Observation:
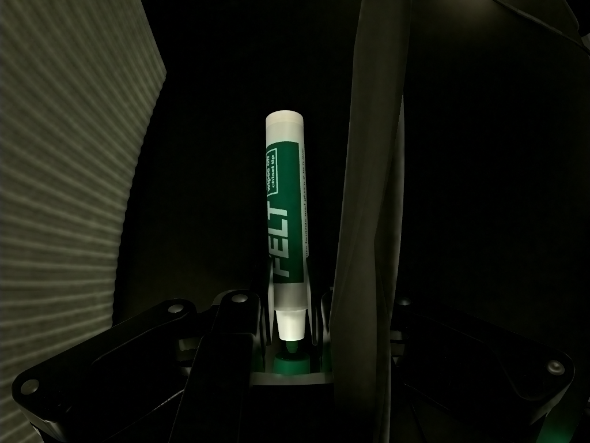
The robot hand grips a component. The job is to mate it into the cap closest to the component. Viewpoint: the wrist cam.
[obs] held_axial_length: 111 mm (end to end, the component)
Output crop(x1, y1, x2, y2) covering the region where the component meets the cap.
crop(220, 280, 340, 400)
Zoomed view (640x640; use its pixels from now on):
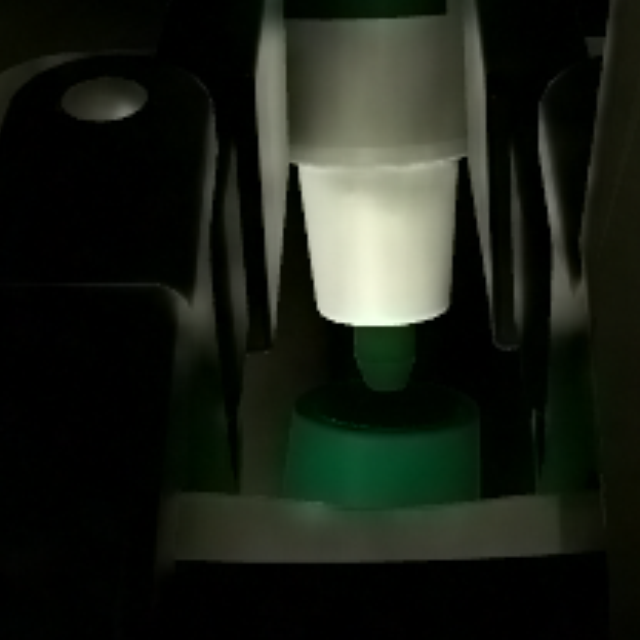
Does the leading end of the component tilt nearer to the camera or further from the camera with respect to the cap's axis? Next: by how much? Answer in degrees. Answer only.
1° further
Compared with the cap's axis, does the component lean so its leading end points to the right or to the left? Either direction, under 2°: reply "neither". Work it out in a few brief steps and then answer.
Leading end at (387, 387)
30 mm back along its center line: (373, 42)
If it were straight, that would be at (402, 42)
The difference has a component of 28.9 px to the left
At about 12.08 px/mm, that's 28.9 / 12.08 = 2.4 mm
Its rear end leans asin(2.4 / 30) = 5° that way, so its leading end points to the right
=> Right
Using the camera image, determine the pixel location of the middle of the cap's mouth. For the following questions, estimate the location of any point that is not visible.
(387, 403)
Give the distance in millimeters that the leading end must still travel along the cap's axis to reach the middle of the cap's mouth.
2.1 mm
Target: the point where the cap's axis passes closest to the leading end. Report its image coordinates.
(388, 380)
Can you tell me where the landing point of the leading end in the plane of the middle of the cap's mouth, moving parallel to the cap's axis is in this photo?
(386, 410)
